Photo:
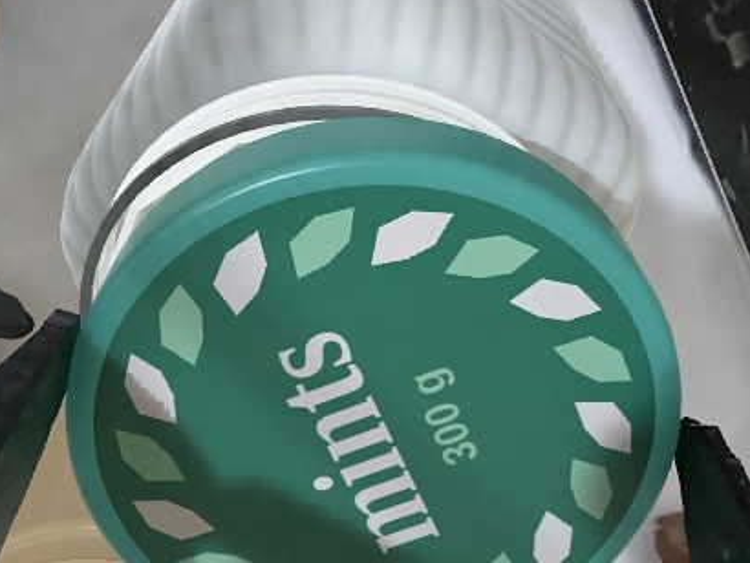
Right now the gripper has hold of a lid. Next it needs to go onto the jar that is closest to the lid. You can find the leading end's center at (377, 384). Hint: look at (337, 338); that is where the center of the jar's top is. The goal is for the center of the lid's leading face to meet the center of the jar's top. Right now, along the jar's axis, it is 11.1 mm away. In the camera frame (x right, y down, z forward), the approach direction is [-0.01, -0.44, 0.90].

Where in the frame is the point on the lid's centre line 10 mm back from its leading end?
(378, 428)
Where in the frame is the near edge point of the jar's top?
(347, 106)
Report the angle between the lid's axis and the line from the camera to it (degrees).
37°
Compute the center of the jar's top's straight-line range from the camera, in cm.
14.3 cm
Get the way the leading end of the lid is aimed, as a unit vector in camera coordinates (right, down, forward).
[-0.05, -0.33, 0.94]
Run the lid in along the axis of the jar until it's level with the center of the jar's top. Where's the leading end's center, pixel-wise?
(378, 336)
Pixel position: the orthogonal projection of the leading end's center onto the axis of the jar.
(333, 387)
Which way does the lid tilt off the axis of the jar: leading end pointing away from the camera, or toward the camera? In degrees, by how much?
away, 7°
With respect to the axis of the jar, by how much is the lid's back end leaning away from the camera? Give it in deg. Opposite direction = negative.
-7
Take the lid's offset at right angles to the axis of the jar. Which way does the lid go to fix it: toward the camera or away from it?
Away from the camera, 0.9 mm.
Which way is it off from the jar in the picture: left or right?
Right
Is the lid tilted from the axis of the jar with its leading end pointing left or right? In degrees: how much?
left, 2°
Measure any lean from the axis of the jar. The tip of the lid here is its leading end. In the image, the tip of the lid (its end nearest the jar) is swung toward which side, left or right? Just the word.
left
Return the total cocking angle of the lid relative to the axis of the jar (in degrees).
7°
